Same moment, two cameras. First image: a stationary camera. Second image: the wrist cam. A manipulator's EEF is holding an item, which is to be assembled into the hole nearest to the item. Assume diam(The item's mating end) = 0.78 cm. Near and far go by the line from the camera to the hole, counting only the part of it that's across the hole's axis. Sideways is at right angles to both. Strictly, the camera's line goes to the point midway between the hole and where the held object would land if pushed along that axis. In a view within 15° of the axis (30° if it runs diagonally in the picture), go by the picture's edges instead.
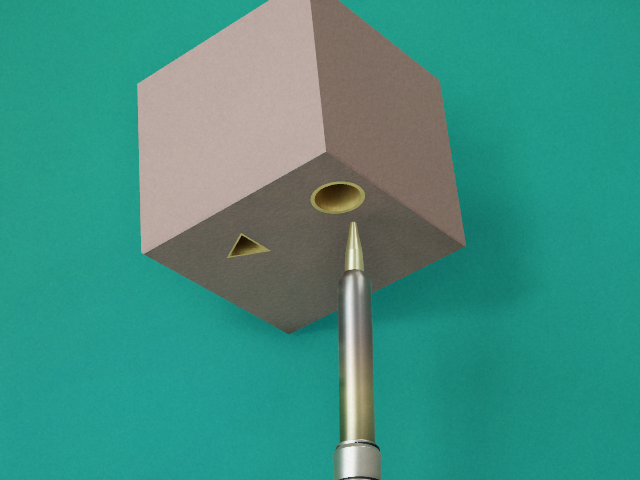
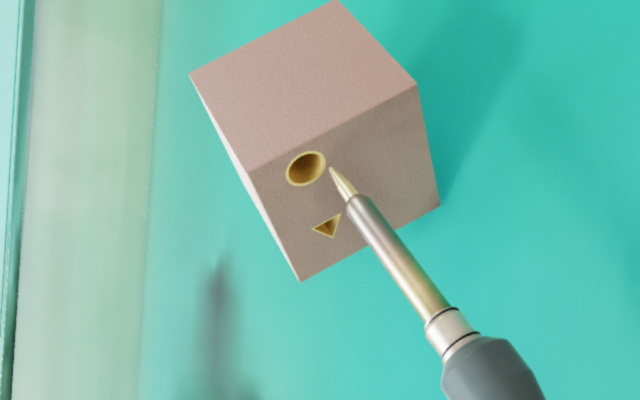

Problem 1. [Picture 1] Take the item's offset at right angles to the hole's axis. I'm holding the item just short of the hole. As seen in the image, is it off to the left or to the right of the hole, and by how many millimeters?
To the right, 3.0 mm

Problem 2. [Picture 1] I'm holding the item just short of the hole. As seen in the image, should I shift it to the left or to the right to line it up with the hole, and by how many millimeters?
To the left, 3.0 mm

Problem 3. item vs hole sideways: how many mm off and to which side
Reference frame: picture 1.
3.0 mm, right

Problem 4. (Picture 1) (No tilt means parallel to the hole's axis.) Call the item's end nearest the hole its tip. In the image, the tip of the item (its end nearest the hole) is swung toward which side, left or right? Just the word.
right

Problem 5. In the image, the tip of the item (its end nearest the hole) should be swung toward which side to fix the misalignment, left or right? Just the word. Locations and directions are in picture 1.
left

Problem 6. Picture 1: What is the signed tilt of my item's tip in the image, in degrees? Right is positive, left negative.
5°

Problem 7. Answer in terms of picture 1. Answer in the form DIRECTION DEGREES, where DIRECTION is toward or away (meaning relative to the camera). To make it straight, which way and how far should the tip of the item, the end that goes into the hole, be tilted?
away 6

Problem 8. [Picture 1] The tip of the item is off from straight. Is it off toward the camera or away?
toward

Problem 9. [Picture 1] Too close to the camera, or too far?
Too far.

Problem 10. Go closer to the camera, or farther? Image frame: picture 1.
Closer.
